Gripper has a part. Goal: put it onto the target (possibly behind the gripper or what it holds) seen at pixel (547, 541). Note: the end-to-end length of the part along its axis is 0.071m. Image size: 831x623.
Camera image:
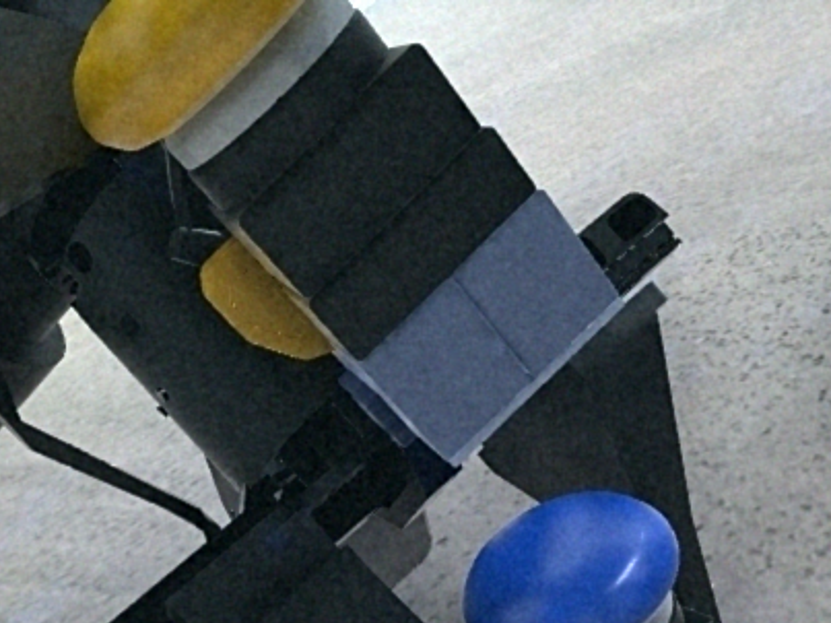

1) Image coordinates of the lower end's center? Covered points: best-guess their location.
(485, 366)
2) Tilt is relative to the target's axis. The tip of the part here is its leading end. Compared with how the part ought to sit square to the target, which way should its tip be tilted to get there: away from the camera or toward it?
Away from the camera
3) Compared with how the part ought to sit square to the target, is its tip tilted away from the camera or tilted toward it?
Toward it
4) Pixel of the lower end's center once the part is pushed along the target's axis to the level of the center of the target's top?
(568, 536)
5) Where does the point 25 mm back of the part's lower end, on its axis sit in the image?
(383, 244)
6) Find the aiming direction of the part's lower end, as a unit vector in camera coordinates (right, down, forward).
[0.62, 0.61, 0.49]
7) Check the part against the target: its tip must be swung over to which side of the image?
Left
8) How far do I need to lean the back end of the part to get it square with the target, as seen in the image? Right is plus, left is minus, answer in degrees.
12°
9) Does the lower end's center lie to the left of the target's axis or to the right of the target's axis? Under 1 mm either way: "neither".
Right
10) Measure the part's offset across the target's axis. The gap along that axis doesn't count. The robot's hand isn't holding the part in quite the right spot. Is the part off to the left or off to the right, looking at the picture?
It's off to the right.
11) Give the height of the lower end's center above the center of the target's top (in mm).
36.4
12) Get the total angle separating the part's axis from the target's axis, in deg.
13
